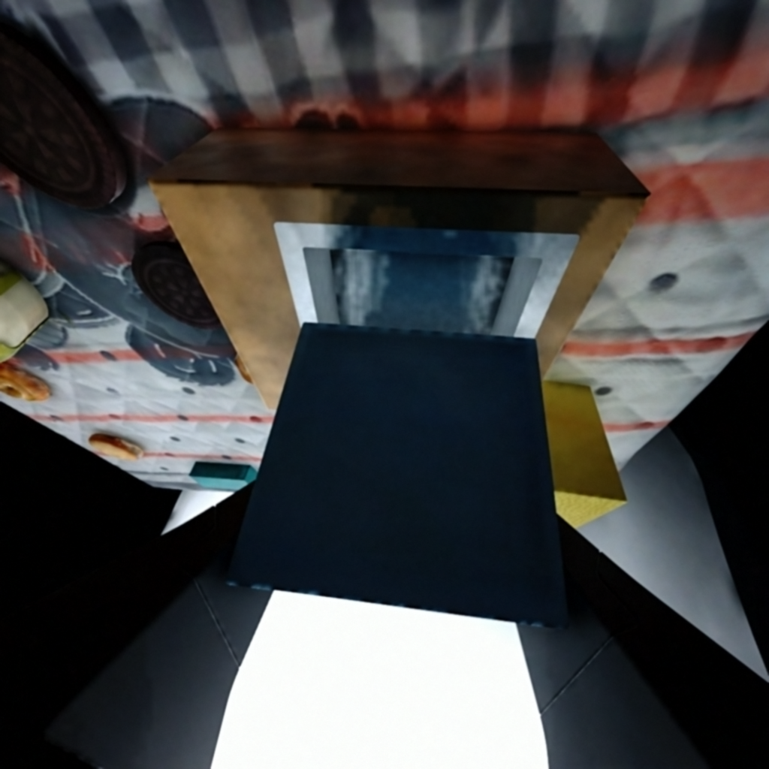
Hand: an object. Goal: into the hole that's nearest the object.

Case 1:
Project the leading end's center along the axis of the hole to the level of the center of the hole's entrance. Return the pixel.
[412, 365]
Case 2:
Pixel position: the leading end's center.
[410, 384]
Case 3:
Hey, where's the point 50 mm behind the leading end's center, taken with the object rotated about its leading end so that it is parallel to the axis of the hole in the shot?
[396, 545]
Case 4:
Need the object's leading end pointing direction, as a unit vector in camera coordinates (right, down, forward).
[0.12, -0.87, 0.47]
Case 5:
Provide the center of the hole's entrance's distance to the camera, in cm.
10.8 cm
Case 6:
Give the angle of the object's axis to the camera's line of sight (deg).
61°
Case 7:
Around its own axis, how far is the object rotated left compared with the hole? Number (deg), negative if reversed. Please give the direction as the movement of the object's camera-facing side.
0
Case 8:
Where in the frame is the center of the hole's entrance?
[411, 340]
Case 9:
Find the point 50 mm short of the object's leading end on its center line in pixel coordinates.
[395, 549]
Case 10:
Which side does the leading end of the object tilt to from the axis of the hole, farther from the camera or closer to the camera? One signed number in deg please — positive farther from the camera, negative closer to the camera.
-10
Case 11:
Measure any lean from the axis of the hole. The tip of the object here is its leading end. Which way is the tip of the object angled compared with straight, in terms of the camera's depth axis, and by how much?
Toward the camera, 10°
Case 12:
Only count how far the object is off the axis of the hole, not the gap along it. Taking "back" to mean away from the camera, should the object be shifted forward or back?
forward
